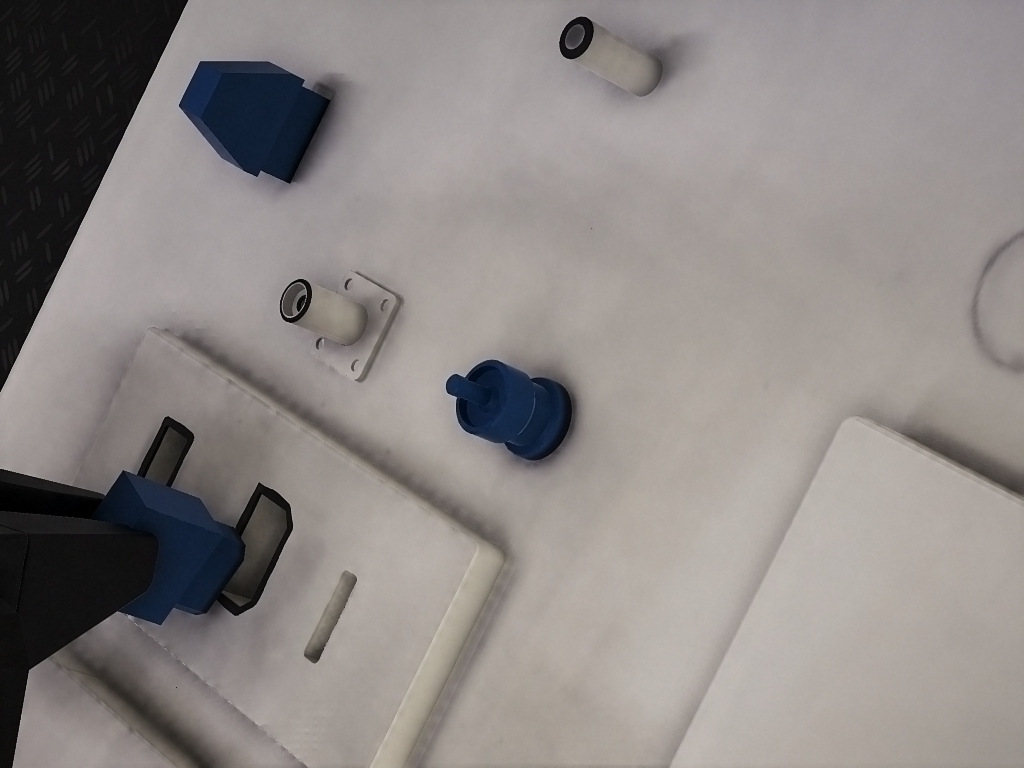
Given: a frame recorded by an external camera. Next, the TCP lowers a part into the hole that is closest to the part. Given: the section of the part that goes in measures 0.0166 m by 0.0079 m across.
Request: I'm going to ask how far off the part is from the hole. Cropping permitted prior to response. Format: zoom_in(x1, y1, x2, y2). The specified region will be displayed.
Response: zoom_in(30, 410, 360, 740)
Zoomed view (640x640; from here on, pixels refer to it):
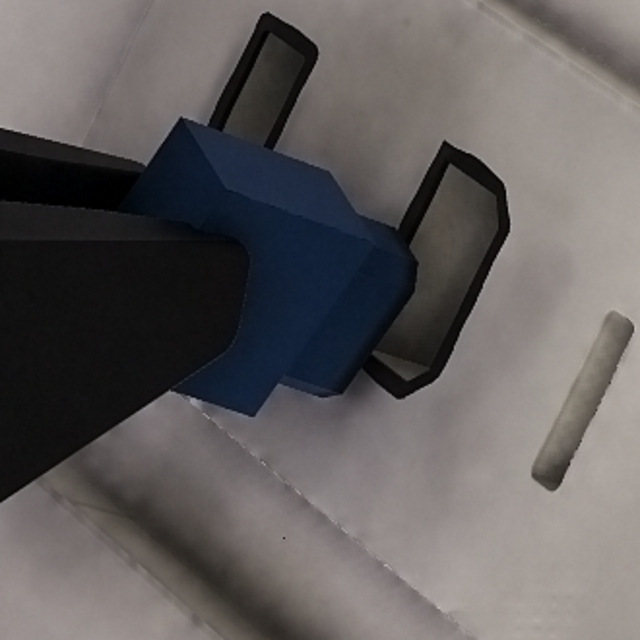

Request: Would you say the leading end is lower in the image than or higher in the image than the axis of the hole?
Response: Lower

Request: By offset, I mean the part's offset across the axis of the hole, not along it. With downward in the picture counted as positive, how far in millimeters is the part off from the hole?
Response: +6.0 mm
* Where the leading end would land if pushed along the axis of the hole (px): (379, 324)

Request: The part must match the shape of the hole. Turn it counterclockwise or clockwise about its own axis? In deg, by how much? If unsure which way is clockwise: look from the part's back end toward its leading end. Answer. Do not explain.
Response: Counterclockwise, 14°

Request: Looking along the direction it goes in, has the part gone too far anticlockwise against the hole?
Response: No
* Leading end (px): (363, 318)
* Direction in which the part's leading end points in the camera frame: [0.69, 0.31, 0.65]

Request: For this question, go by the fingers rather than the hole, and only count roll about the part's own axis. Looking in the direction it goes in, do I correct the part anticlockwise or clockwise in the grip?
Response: anticlockwise

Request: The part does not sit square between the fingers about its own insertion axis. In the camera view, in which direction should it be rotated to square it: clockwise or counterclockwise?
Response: Counterclockwise

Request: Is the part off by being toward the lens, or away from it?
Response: Away from the lens, 5.3 mm.

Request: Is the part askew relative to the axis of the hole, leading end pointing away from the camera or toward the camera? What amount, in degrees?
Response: Toward, 1°
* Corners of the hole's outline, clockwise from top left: (445, 158), (510, 204), (418, 393), (354, 344)
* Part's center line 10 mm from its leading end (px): (281, 290)
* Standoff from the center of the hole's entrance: 2.0 mm
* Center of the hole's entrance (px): (431, 275)
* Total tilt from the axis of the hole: 1°
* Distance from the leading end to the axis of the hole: 7.9 mm
